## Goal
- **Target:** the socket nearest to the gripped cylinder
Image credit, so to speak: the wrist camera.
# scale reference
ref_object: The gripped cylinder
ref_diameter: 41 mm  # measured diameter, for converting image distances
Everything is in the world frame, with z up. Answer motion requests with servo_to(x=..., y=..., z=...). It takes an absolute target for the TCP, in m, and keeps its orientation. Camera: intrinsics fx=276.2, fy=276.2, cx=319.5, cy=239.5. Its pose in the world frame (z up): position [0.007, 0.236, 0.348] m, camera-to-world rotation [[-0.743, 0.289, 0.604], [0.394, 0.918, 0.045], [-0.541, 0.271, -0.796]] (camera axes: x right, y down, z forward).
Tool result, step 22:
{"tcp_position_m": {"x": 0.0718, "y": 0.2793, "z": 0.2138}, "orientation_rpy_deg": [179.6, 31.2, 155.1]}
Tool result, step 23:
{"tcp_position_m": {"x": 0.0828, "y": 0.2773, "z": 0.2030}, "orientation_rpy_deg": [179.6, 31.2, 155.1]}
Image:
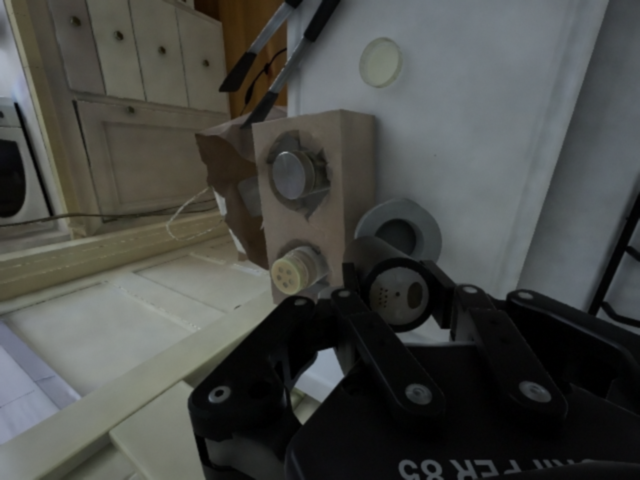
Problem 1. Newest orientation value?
[179.6, 31.2, 155.1]

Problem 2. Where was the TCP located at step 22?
{"x": 0.0718, "y": 0.2793, "z": 0.2138}

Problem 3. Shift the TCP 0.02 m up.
servo_to(x=0.0828, y=0.2773, z=0.2230)

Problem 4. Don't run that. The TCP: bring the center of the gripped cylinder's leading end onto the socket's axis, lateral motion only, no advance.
servo_to(x=0.0576, y=0.2757, z=0.1884)
